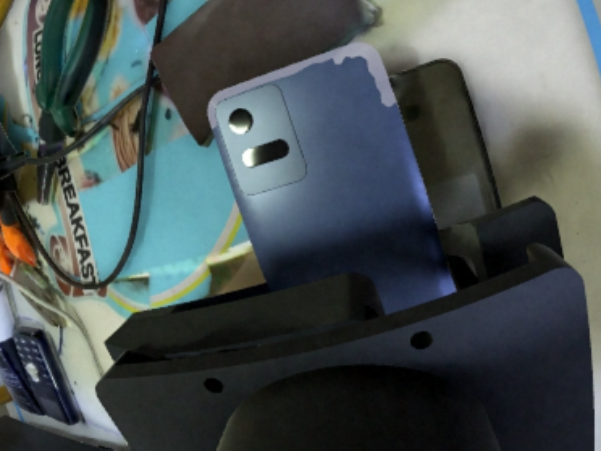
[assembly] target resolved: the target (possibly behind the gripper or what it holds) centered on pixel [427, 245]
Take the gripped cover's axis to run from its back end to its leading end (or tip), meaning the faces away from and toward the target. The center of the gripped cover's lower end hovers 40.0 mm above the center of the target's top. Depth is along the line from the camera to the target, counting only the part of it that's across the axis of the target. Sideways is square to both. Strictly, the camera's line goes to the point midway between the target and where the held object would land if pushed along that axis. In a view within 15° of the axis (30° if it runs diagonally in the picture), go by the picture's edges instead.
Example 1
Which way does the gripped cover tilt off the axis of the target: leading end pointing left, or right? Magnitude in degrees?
12 deg left
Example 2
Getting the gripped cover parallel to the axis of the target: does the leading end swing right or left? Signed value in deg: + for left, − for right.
-12
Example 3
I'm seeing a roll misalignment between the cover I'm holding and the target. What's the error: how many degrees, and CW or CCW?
2° CCW
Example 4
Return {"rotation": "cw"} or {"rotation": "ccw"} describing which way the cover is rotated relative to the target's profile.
{"rotation": "ccw"}
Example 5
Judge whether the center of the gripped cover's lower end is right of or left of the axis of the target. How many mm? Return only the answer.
25 mm left
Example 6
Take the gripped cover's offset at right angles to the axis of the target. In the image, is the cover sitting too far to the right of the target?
No
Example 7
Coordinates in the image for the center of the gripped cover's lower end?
(352, 263)
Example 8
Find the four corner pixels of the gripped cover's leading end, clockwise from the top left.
(205, 105), (375, 44), (481, 386), (328, 426)
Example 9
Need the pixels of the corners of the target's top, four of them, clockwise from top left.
(302, 103), (457, 50), (538, 372), (389, 402)
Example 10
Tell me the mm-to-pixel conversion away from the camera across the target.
2.0
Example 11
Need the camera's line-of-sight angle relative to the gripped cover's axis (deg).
20
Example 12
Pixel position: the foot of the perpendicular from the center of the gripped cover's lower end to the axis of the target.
(420, 272)
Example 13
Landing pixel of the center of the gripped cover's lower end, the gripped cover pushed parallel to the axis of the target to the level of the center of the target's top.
(371, 239)
